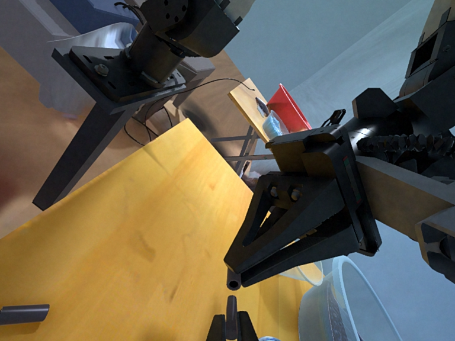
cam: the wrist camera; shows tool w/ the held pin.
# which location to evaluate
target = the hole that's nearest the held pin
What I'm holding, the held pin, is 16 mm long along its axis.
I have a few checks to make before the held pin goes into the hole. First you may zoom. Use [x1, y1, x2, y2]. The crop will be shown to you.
[170, 220, 290, 340]
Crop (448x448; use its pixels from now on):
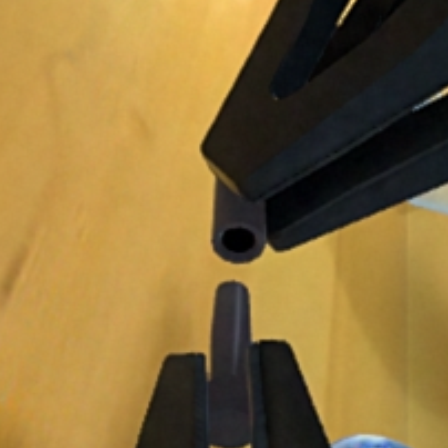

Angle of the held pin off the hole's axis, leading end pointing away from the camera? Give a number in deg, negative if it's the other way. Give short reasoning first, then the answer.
If it were straight, the held pin would be seen about 51° from end-on
It's seen about 51° from end-on
Its rear end leans 51 - 51 = 0°
So: 0

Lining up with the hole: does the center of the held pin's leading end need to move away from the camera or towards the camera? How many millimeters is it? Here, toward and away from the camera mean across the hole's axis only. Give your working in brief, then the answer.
Leading end at x=232, y=293, hole at x=238, y=243
Gap along the axis ≈ 16.9 mm
Pushed straight in, it lands at x=234, y=190
Its miss has a component of 52.9 px towards the camera
Scale that way ≈ 5.11 px/mm
Offset = 52.9 / 5.11 = 10.4 mm
So: Away, 10.4 mm

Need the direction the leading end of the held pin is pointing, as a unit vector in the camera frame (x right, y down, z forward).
[0.05, -0.31, 0.95]

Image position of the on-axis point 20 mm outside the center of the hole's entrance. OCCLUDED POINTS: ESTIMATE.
x=235, y=375

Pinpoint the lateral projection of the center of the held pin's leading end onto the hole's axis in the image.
x=236, y=352

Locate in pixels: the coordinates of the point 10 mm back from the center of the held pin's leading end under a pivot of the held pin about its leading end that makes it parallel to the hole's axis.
x=230, y=372
